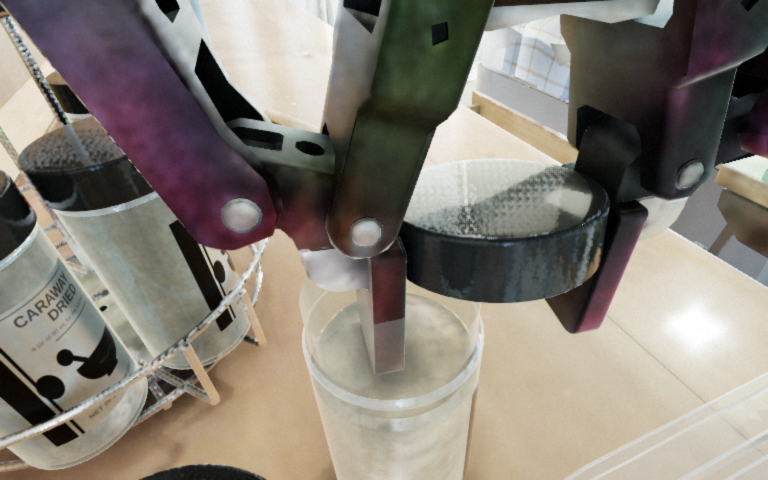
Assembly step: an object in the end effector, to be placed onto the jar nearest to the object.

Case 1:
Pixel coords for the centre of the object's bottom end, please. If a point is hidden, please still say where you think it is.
(488, 243)
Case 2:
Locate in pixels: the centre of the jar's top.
(389, 286)
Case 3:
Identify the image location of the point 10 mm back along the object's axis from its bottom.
(489, 201)
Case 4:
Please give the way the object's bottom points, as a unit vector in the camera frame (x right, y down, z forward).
[0.09, 0.88, 0.46]
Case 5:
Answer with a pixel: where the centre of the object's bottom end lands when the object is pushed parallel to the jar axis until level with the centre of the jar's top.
(486, 262)
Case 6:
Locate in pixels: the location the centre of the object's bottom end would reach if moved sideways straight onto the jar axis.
(388, 267)
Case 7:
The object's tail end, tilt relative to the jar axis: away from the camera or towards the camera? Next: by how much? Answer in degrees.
10 degrees away
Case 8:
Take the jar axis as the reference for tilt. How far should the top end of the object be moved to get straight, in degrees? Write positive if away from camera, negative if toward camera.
-10°
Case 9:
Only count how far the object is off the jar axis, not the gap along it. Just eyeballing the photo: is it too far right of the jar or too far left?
It's too far right.
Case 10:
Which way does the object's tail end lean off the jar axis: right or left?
left
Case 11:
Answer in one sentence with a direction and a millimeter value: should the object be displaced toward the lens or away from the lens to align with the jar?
It should be displaced 9 mm toward the lens.
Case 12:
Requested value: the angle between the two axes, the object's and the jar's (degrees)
10
